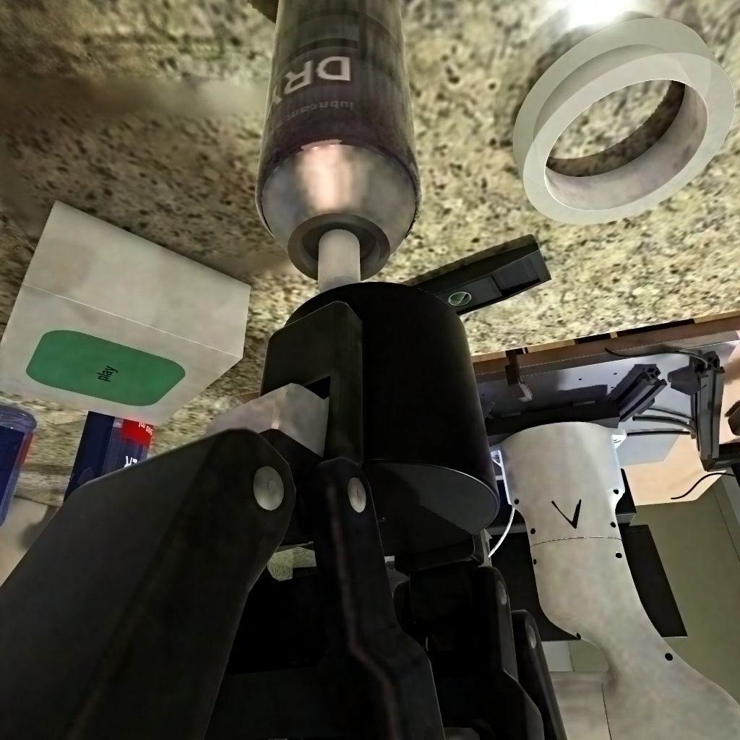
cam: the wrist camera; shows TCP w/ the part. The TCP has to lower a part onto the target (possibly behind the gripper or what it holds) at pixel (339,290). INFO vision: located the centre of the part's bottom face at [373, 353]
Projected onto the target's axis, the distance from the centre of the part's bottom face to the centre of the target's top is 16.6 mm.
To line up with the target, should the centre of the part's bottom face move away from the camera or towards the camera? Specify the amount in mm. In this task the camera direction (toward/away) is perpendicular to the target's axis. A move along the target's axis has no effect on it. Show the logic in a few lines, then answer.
Leading end at [373, 353], target at [339, 290]
Gap along the axis ≈ 16.6 mm
Pushed straight on, it lands at [371, 304]
Its miss has a component of 14.5 px away from the camera
Scale that way ≈ 2.15 px/mm
Offset = 14.5 / 2.15 = 6.7 mm
=> Towards, 6.7 mm

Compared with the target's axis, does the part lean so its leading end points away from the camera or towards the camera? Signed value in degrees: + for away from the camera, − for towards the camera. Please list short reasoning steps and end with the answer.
If it were straight, the part would be seen about 59° from end-on
It's seen about 49° from end-on
Its back end leans 59 - 49 = 10° towards the camera, so its leading end points away from the camera
=> +10

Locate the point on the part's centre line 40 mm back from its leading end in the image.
[378, 488]

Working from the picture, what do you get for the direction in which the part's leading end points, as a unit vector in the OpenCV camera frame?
[-0.03, -0.78, 0.63]

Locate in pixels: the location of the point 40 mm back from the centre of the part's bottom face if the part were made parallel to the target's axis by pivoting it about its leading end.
[378, 499]

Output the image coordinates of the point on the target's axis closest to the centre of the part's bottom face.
[338, 340]
